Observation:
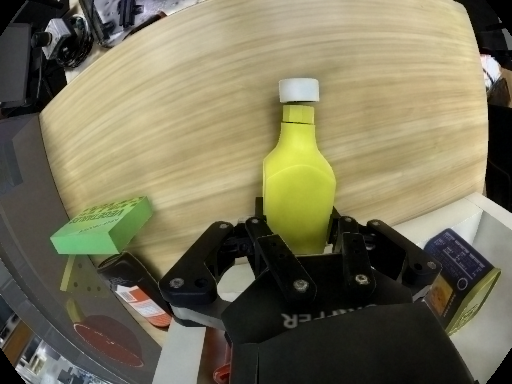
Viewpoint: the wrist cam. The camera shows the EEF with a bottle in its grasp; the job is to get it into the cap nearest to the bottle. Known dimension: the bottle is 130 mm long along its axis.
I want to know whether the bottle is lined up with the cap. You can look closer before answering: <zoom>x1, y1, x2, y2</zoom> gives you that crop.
<zoom>220, 90, 340, 210</zoom>
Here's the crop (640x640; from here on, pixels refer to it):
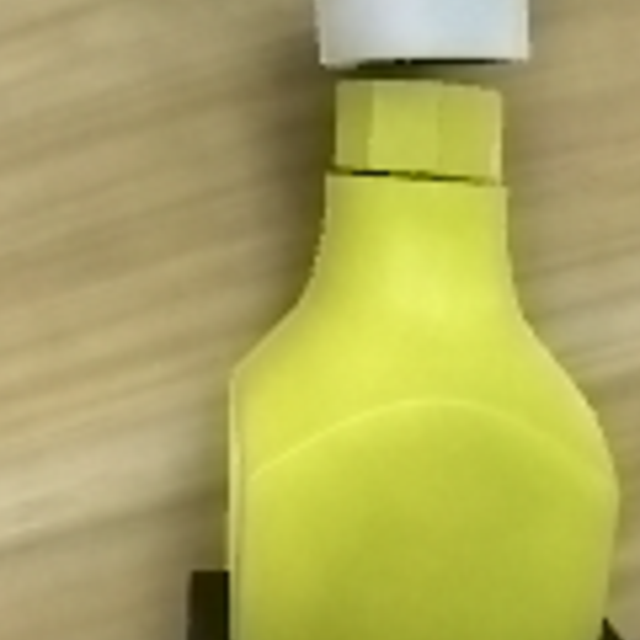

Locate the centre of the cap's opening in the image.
(425, 61)

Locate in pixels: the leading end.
(422, 87)

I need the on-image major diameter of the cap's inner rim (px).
182

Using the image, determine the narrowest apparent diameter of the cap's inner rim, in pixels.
6

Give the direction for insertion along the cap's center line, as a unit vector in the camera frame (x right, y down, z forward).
[-0.08, -0.92, -0.38]

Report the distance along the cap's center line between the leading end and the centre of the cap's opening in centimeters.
0.34 cm

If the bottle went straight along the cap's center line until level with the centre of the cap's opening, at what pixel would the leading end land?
(420, 62)

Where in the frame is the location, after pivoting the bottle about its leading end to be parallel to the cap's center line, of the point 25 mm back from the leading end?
(430, 275)

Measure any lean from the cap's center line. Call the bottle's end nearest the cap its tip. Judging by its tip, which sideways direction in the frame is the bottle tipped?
Right

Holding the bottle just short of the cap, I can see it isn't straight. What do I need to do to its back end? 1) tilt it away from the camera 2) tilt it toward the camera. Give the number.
1
